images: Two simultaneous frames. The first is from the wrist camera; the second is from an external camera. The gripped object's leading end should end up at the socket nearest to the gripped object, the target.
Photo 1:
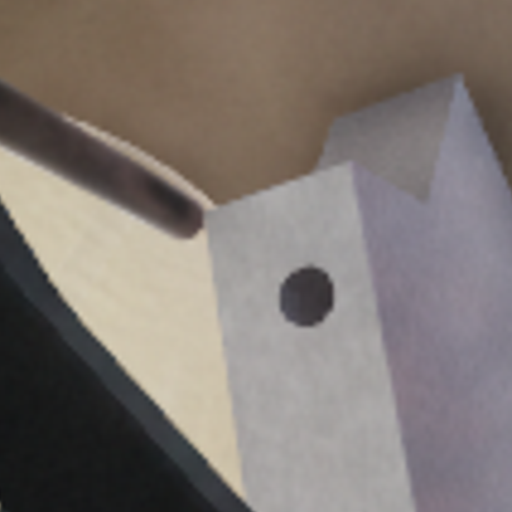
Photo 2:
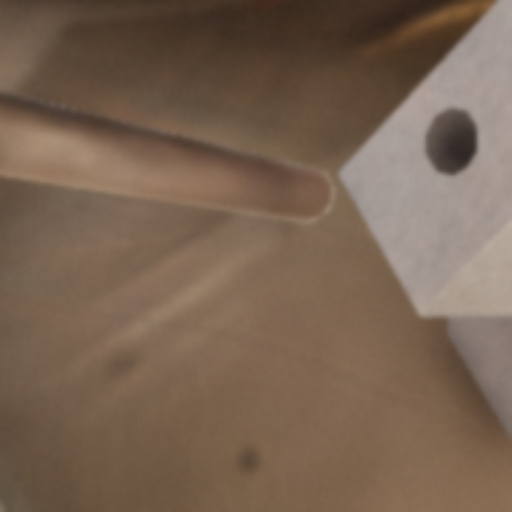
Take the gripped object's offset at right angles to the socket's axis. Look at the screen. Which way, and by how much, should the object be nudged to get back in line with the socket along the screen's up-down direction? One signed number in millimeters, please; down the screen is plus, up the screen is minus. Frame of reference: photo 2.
-8 mm

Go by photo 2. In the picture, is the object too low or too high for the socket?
It's too low in the picture.

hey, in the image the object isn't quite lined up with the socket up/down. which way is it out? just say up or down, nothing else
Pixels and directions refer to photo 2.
down
